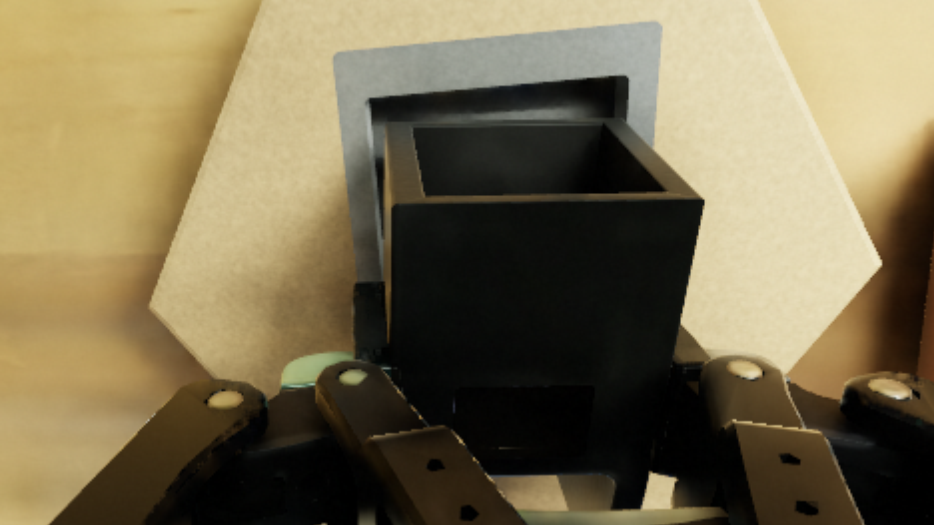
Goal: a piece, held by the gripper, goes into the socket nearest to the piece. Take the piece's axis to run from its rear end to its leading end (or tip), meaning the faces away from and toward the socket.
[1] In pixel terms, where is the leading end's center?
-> (490, 310)
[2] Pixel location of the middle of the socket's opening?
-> (498, 288)
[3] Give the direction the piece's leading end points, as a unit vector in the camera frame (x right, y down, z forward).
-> [-0.01, -0.48, 0.88]
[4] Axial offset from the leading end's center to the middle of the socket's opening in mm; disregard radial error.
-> 3 mm
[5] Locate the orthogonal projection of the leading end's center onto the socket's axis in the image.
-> (500, 295)
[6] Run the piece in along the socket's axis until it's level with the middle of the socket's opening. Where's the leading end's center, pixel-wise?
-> (489, 303)
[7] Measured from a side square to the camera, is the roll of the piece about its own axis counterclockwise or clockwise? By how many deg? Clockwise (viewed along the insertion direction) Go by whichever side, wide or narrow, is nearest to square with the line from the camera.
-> Clockwise, 18°
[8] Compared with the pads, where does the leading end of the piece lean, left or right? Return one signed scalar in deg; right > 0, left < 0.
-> 1
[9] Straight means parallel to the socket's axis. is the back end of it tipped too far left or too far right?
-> right
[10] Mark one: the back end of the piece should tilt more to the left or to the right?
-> left
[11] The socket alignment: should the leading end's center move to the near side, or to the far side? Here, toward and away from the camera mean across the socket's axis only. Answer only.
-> Near side
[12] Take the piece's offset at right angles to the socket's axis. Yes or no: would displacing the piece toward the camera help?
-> Yes
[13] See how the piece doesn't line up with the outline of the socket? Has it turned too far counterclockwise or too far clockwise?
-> clockwise
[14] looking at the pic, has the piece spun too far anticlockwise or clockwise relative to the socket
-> clockwise
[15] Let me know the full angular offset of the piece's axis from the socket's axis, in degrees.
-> 4°
